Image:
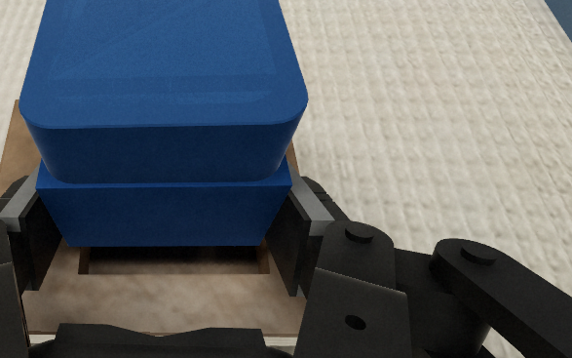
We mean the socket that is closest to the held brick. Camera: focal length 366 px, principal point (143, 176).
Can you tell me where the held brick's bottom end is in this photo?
(161, 167)
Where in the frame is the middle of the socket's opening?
(170, 188)
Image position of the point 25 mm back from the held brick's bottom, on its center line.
(161, 122)
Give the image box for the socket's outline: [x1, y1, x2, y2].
[77, 117, 271, 274]
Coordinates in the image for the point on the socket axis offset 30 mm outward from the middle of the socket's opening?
(170, 143)
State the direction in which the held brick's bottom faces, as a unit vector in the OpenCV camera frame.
[0.05, 0.54, 0.84]
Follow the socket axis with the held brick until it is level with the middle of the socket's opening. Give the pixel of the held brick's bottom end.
(162, 171)
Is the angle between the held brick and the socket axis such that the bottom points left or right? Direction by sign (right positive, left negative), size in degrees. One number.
-1.1
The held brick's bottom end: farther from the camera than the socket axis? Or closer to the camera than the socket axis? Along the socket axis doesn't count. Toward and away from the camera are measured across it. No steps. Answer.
Farther
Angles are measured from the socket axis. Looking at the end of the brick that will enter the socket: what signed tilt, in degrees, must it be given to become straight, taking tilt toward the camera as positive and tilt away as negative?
-4.3°
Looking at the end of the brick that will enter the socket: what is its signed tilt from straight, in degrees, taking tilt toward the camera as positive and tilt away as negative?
4.3°
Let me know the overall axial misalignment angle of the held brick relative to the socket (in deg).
4.4
